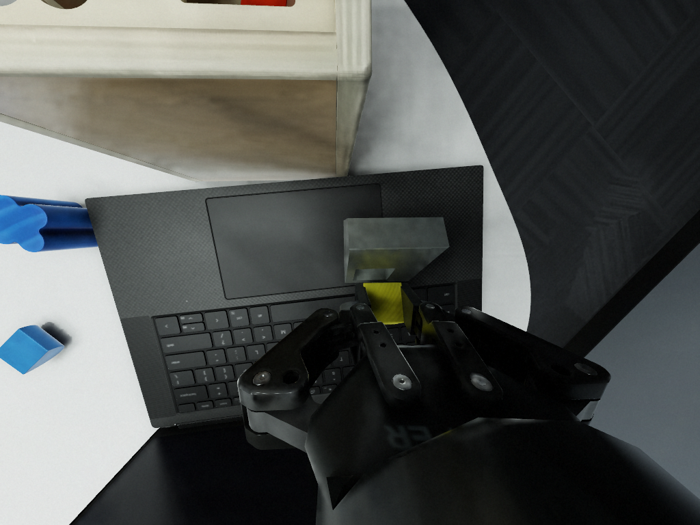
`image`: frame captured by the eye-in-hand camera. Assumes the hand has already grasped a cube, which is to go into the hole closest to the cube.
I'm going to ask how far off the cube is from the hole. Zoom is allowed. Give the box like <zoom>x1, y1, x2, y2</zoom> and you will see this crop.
<zoom>340, 220, 450, 330</zoom>
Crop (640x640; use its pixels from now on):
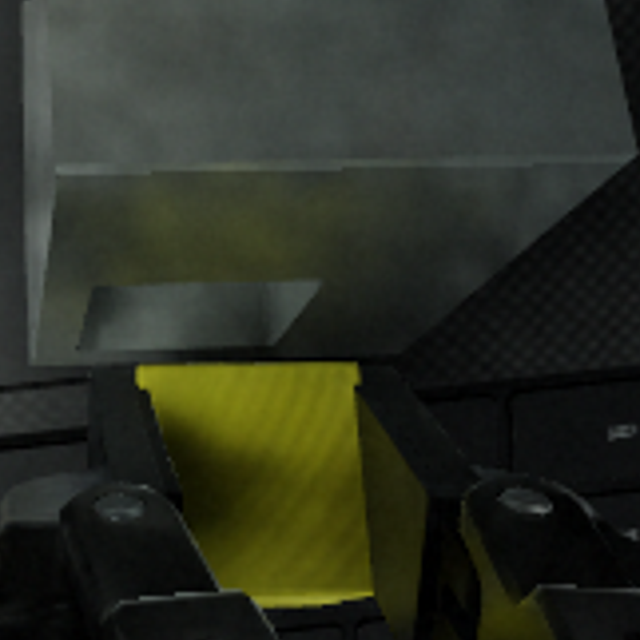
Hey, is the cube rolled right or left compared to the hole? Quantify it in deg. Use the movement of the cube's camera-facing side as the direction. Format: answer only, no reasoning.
Left, 0.6°
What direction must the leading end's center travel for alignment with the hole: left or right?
Left
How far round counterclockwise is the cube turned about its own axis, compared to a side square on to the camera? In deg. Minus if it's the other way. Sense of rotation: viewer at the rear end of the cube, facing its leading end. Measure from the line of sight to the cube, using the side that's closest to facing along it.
-10.6
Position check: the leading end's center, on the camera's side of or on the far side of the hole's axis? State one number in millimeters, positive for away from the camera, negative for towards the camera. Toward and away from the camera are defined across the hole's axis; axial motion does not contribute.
5.1
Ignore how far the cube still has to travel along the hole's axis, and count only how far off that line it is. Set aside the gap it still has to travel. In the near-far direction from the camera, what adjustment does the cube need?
Move it nearer the camera.
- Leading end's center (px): [228, 386]
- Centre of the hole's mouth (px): [191, 318]
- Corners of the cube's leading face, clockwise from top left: [136, 362], [360, 360], [305, 406], [115, 408]
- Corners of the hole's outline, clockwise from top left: [92, 286], [326, 279], [273, 345], [76, 351]
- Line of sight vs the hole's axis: 73.9°
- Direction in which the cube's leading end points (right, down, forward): [-0.02, -0.95, 0.31]
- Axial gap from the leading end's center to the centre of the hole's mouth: 8.8 mm
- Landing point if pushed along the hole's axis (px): [223, 326]
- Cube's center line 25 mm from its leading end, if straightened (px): [245, 569]
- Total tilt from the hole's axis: 2.2°
